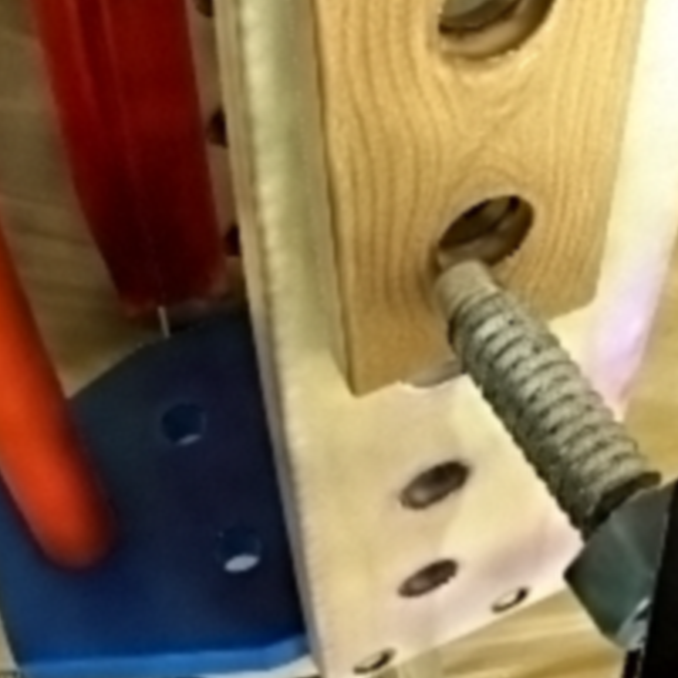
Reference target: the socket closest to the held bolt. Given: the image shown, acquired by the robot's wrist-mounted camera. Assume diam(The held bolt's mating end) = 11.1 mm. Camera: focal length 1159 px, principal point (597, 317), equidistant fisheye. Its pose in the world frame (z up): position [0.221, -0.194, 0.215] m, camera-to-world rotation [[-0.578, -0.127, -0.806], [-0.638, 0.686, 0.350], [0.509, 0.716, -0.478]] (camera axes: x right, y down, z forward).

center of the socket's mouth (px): (485, 237)
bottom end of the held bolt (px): (458, 280)
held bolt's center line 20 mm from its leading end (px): (538, 393)
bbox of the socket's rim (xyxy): [437, 197, 532, 274]
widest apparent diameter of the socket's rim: 106 px
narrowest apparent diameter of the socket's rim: 61 px
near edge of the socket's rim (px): (469, 209)
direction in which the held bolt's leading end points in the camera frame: [-0.53, -0.68, 0.50]
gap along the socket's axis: 2.9 mm
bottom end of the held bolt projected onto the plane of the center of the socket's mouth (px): (448, 264)
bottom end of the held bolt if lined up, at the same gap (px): (496, 252)
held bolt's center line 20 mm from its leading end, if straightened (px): (534, 399)

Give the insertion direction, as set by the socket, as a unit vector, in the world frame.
[0.00, 0.00, -1.00]

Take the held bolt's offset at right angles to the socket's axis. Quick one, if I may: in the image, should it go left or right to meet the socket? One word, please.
right

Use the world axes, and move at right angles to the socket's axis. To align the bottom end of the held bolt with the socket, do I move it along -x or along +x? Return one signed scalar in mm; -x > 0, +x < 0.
2.3

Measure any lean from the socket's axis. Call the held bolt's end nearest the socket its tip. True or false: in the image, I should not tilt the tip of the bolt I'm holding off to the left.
True

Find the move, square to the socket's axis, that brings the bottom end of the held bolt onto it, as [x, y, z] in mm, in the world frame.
[-2.3, -5.5, 0.0]
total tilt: 3°
